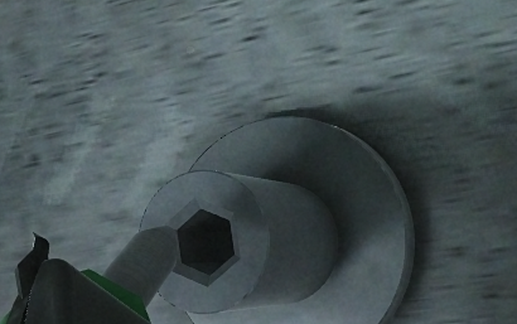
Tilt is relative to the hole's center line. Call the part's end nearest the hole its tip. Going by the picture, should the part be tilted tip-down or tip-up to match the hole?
tip-down

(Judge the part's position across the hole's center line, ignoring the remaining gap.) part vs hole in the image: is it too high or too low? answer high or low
high

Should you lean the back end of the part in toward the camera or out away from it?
away

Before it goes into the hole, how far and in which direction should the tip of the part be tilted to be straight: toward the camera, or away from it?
10° toward the camera
